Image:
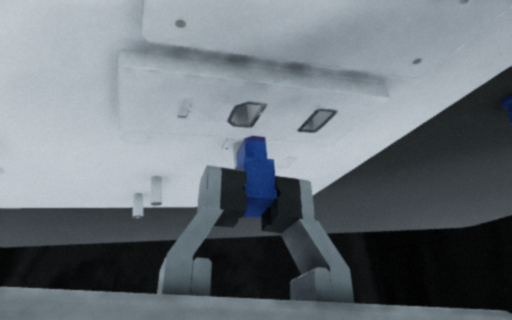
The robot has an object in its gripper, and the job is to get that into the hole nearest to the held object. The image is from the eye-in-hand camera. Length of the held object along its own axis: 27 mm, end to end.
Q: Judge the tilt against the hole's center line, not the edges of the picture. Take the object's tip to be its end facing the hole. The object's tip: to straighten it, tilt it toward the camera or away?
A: Toward, by 5.7°.

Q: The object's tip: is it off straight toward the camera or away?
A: Away, by 5.7°.

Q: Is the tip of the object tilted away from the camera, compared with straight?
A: Yes

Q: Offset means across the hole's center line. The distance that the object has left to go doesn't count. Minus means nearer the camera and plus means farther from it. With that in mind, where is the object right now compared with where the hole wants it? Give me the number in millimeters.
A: -7.2 mm

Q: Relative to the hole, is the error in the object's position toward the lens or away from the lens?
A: Toward the lens

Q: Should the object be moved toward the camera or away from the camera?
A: away from the camera
